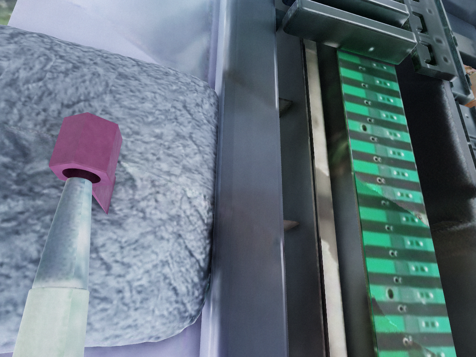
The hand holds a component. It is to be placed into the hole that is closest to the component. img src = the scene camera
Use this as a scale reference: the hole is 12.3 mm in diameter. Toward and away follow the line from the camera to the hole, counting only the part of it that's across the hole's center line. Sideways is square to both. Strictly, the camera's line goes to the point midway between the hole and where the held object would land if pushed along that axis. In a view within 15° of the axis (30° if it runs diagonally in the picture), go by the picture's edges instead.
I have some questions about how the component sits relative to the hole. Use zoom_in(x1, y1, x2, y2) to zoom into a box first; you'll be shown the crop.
zoom_in(0, 110, 190, 300)
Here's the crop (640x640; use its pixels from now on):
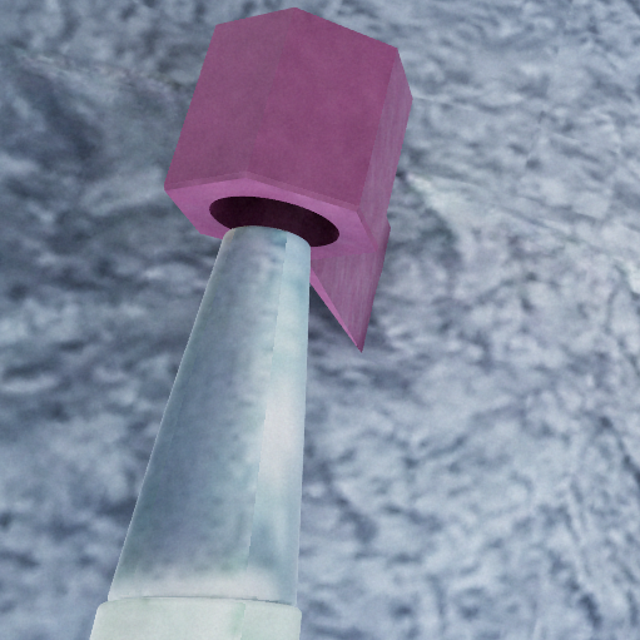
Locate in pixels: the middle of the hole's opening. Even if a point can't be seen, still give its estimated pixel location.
(275, 222)
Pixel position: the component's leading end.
(268, 240)
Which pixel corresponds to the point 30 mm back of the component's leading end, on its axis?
(205, 543)
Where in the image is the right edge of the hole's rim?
(338, 237)
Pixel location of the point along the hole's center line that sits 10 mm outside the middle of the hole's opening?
(250, 314)
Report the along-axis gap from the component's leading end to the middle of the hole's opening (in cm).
0.2 cm
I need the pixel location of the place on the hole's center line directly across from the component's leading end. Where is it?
(270, 241)
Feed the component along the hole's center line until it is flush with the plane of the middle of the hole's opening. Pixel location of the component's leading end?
(273, 222)
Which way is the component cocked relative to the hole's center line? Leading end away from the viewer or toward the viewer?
away
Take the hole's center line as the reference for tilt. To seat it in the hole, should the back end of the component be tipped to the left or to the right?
left
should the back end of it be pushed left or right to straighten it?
left
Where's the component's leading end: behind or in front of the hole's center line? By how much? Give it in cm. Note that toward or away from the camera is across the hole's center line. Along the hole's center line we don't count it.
0.0 cm
